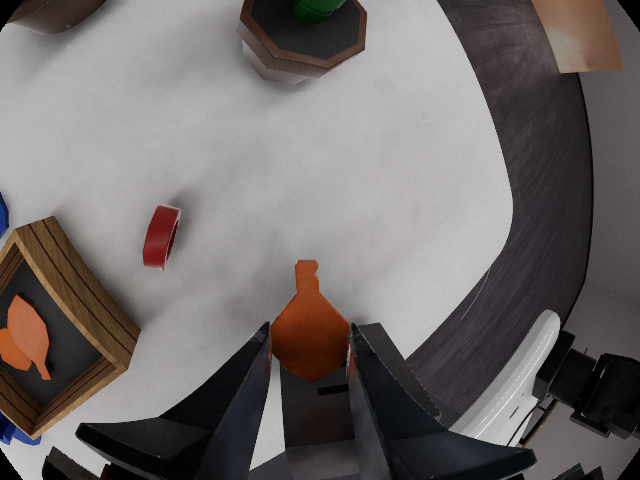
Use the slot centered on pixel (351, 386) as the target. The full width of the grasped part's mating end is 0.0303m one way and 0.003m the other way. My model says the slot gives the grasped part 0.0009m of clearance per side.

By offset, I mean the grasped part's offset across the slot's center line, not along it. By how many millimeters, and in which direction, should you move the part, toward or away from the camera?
2 mm away from the camera
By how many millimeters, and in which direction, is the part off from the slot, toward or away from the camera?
2 mm toward the camera
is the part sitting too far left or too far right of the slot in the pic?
too far left
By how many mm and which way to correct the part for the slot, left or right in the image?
18 mm right
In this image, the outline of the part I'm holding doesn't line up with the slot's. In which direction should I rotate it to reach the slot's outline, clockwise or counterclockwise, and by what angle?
Counterclockwise, 8°.
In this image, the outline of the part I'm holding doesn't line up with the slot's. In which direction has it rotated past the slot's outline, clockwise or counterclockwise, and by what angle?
Clockwise, 8°.
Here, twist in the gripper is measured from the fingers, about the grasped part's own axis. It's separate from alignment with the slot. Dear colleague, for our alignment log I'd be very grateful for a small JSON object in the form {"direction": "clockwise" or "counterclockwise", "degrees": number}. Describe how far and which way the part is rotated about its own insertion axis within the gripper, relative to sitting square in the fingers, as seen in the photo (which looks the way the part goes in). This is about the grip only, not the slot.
{"direction": "counterclockwise", "degrees": 2}
